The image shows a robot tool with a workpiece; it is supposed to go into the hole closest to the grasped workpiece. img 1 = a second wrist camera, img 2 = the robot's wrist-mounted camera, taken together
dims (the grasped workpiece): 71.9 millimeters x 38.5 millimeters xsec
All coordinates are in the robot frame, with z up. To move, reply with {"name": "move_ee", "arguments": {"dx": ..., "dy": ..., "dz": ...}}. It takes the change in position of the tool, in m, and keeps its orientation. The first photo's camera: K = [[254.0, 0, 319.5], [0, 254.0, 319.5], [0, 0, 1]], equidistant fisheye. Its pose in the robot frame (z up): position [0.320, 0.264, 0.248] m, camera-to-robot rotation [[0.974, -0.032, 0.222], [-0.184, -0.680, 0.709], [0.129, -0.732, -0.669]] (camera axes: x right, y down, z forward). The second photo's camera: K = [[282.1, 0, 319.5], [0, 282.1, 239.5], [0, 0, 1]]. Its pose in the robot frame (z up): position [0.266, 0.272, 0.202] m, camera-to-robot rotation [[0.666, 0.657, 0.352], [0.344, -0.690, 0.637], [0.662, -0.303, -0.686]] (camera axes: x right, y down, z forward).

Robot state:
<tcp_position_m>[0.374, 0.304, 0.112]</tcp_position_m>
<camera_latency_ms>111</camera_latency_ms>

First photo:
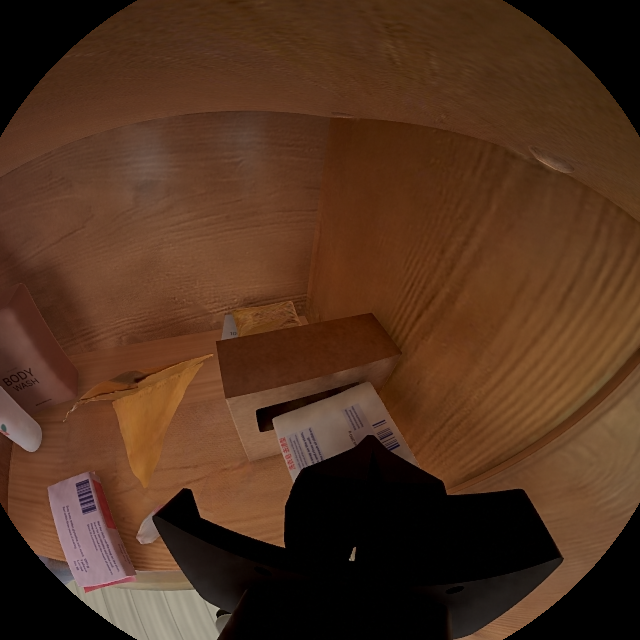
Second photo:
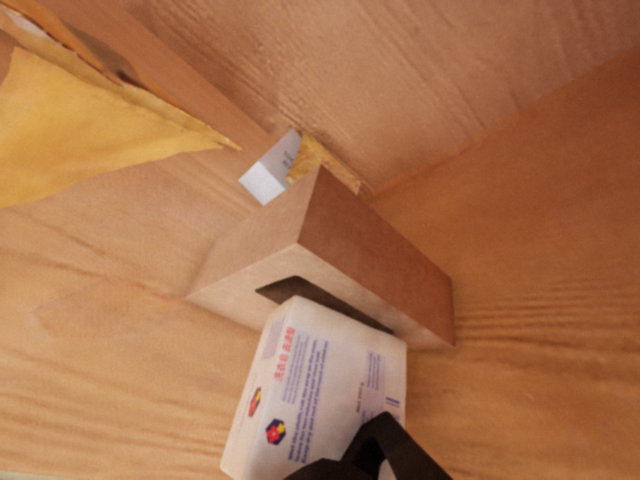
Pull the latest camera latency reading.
111 ms

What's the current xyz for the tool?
[0.374, 0.304, 0.112]
